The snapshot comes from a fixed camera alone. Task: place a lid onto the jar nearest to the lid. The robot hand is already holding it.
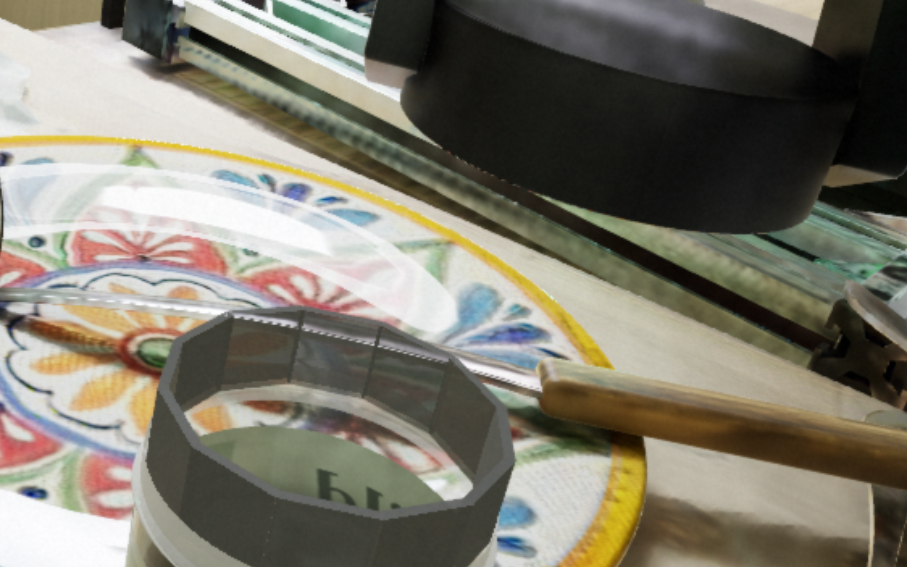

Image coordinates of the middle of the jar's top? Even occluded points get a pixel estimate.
(336, 397)
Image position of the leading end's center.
(598, 142)
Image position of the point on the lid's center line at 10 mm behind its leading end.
(622, 68)
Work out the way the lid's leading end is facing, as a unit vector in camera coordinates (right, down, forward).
[-0.17, 0.89, 0.41]
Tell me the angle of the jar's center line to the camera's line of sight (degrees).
58°
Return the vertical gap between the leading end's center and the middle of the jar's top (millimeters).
33.4 mm
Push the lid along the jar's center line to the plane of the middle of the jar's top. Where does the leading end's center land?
(528, 363)
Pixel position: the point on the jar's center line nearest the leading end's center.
(393, 153)
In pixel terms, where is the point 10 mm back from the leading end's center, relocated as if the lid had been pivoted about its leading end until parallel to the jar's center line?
(621, 67)
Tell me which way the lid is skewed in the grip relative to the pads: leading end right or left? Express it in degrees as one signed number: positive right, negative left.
0
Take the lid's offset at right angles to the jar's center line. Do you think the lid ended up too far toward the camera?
No
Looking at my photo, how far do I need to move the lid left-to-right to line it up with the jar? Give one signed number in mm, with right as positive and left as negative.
-22.7 mm
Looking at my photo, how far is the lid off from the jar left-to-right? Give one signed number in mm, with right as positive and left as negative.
+22.7 mm
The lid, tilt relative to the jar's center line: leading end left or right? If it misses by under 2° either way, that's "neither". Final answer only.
neither
